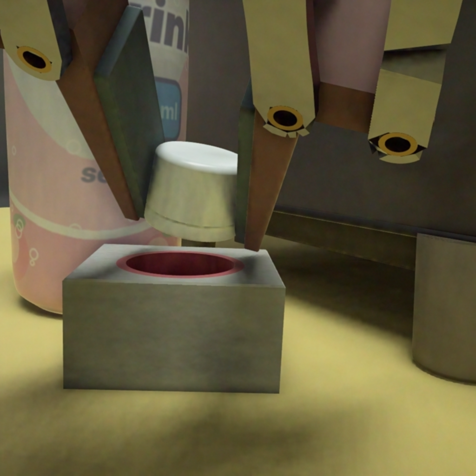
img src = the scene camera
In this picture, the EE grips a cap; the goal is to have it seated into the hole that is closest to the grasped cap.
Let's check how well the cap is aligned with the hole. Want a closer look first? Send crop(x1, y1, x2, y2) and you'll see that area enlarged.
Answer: crop(70, 120, 300, 350)
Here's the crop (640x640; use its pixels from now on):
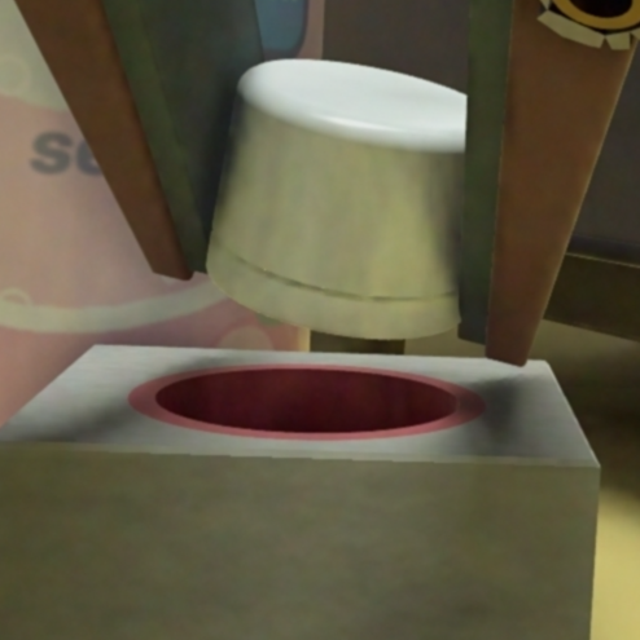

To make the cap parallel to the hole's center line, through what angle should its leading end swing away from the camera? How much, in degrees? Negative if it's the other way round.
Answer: -12

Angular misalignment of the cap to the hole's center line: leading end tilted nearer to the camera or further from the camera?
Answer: further

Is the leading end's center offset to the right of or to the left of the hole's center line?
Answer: right

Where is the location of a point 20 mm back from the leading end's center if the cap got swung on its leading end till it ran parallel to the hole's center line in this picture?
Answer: [344, 84]

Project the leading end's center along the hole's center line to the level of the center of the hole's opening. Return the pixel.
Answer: [334, 399]

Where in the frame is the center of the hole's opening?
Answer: [308, 397]

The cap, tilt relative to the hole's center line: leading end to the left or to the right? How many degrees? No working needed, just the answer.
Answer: left, 8 degrees

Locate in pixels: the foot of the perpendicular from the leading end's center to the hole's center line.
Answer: [312, 284]

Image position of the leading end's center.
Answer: [338, 286]

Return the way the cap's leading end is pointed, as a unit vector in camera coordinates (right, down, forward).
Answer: [-0.20, 0.91, 0.35]

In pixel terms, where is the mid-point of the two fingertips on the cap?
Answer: [363, 223]

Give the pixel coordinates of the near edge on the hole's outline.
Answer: [306, 433]

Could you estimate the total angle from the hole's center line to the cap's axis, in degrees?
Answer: 15 degrees
